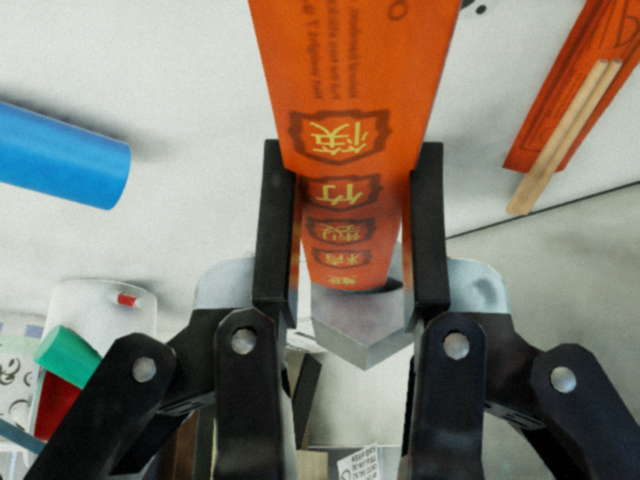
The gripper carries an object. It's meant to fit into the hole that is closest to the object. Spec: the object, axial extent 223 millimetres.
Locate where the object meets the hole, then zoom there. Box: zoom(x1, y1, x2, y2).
zoom(240, 120, 480, 360)
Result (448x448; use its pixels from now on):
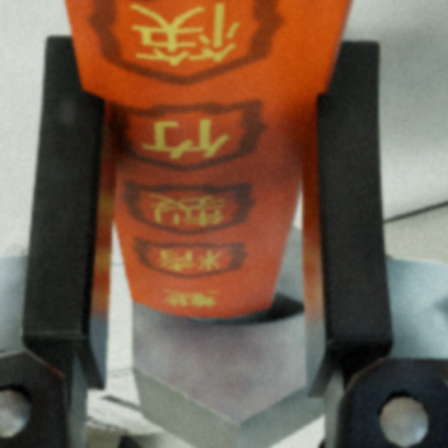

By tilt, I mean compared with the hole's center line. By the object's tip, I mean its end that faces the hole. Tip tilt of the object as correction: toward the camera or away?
As correction, the tip should be tilted 4° toward the camera.

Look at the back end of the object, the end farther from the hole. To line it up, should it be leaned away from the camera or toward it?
Away

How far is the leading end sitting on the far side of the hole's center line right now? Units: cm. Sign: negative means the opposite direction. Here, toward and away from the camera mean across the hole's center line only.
-0.09

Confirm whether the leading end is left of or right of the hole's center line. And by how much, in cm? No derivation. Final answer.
Left, 0.69 cm

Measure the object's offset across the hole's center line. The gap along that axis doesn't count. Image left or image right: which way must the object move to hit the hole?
Image right

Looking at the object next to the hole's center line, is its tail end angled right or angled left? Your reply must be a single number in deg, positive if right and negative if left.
1

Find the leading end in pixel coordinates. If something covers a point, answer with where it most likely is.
(201,304)

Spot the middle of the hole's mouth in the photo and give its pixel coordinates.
(237,305)

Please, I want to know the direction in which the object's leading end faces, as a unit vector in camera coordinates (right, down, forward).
[0.04, 0.29, 0.96]

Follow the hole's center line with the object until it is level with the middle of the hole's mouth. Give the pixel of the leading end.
(201,308)

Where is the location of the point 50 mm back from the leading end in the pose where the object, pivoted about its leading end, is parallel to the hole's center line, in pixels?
(201,209)

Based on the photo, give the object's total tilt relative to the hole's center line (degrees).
4°
